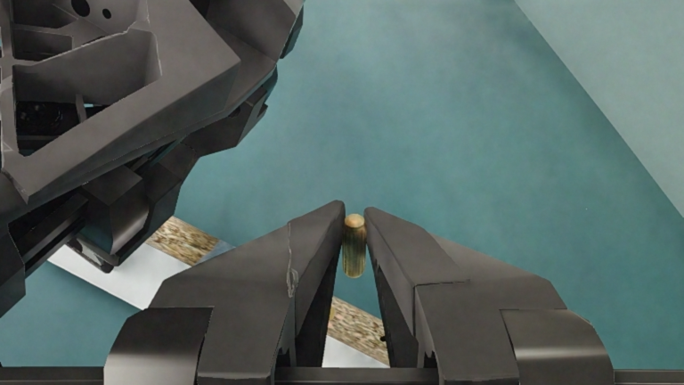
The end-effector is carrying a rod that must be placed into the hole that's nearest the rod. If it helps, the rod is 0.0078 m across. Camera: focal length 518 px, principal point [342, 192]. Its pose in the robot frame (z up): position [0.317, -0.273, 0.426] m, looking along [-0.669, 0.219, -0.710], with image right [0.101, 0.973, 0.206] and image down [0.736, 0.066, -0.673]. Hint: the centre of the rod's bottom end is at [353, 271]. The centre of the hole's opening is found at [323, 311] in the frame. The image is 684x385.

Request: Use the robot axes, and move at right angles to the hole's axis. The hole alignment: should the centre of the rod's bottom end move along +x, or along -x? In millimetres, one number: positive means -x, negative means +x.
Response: -4.0

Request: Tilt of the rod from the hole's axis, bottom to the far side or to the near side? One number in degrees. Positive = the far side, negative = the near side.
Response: 0

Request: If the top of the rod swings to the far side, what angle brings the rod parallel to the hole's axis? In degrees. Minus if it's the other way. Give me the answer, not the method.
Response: 0

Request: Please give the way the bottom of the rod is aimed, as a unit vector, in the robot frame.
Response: [0.09, 0.20, -0.98]

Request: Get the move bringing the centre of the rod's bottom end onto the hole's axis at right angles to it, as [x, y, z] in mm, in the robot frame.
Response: [4.0, -7.0, 0.0]

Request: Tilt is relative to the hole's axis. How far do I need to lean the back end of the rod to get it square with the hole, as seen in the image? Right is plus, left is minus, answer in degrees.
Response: 13°

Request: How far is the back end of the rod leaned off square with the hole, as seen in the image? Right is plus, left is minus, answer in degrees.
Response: -13°

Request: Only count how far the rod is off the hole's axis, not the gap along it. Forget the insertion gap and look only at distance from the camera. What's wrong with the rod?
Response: Too far from the camera.

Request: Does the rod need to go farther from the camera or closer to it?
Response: Closer to the camera, by 6.4 mm.

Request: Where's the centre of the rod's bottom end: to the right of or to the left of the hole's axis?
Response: right

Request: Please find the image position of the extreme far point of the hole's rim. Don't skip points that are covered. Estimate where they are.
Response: [327, 302]

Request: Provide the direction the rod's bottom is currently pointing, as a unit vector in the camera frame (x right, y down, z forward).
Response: [0.01, 0.74, 0.68]

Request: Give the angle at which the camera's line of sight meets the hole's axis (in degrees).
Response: 32

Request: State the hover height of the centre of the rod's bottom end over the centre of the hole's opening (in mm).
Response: 20.0

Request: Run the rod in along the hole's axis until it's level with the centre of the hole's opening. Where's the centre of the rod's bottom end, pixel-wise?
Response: [341, 302]
